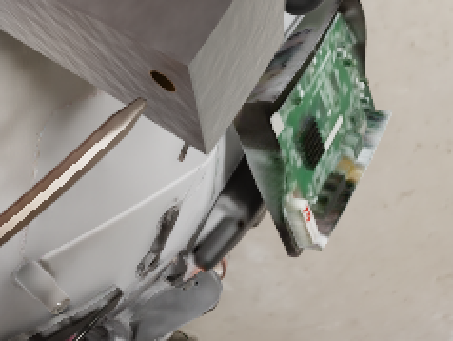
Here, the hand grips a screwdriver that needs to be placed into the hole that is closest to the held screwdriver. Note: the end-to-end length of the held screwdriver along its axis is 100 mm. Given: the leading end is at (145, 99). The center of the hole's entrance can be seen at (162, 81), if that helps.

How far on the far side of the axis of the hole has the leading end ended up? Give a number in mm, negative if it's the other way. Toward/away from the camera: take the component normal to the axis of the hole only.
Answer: +8.1
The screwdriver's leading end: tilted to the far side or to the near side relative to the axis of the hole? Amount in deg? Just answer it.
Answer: Near side, 0.9°
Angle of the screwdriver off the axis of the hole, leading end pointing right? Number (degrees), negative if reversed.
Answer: +7.7
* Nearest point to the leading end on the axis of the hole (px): (157, 88)
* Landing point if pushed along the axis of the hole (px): (150, 92)
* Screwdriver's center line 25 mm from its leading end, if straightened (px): (44, 220)
